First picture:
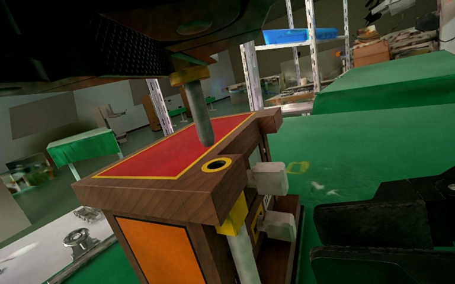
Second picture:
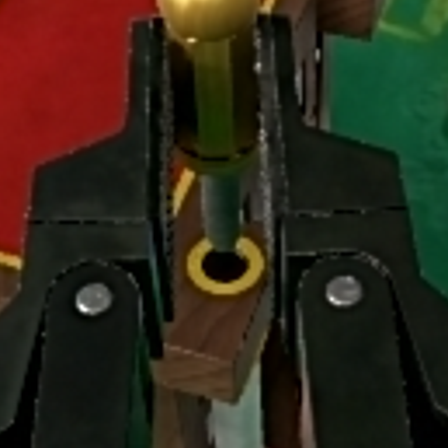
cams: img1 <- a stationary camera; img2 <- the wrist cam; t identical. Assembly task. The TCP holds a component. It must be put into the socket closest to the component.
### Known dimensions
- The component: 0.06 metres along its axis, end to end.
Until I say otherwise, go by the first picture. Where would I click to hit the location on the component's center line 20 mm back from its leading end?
(194, 93)
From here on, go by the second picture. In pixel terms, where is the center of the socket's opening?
(225, 263)
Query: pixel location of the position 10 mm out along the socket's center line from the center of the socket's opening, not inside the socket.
(222, 227)
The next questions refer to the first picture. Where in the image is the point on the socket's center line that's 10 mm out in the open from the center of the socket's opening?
(210, 142)
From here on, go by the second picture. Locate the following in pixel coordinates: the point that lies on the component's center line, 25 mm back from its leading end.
(217, 138)
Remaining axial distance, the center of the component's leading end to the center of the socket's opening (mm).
10 mm
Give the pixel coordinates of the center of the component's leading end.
(224, 243)
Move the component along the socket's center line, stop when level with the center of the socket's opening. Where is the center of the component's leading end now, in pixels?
(226, 278)
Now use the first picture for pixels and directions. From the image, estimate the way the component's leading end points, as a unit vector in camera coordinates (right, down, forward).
[0.23, 0.93, 0.28]
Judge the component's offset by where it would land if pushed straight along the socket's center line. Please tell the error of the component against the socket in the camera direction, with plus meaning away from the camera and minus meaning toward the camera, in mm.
-3 mm
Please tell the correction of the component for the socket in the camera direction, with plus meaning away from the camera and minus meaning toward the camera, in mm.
+3 mm
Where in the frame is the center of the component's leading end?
(209, 145)
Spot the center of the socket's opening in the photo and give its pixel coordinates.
(216, 164)
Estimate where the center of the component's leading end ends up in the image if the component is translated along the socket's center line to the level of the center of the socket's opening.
(215, 167)
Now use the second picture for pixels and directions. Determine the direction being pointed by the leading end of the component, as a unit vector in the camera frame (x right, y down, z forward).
[0.04, 0.78, 0.63]
